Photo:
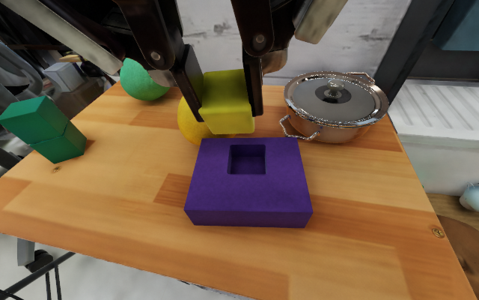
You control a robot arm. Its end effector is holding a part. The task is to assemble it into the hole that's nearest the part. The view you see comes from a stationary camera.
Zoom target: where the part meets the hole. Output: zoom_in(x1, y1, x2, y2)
zoom_in(150, 30, 330, 210)
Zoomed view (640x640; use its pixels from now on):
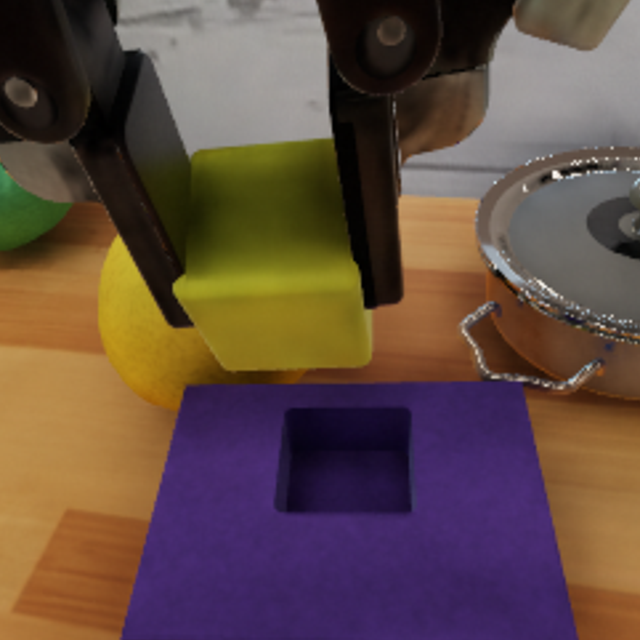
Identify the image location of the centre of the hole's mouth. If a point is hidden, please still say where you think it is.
[346, 456]
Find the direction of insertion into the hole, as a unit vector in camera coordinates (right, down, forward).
[0.07, 0.66, 0.75]
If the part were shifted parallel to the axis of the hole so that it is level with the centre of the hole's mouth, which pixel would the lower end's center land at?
[312, 420]
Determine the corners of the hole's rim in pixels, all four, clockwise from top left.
[284, 407], [410, 406], [417, 513], [272, 513]
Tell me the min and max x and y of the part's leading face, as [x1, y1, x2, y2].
[223, 240, 373, 374]
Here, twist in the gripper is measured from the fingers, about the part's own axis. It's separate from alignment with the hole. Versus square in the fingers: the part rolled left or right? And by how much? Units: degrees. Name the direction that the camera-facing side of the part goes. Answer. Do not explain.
Left, 4°
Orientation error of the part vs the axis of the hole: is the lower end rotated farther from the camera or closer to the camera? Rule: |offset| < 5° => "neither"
Farther
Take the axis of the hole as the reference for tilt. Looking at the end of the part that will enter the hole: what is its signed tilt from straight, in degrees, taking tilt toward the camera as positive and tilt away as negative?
-20°
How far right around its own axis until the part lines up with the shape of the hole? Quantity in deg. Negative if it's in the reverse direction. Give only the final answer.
2
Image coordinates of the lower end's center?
[300, 306]
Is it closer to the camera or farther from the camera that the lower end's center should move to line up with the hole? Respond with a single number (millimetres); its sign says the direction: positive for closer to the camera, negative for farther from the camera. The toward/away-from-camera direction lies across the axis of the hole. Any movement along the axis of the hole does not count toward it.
11.6
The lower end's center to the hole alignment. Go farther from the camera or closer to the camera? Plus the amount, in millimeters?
Closer, 11.6 mm
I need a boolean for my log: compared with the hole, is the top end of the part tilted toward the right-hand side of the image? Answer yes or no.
no
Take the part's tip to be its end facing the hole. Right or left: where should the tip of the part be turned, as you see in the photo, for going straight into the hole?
left
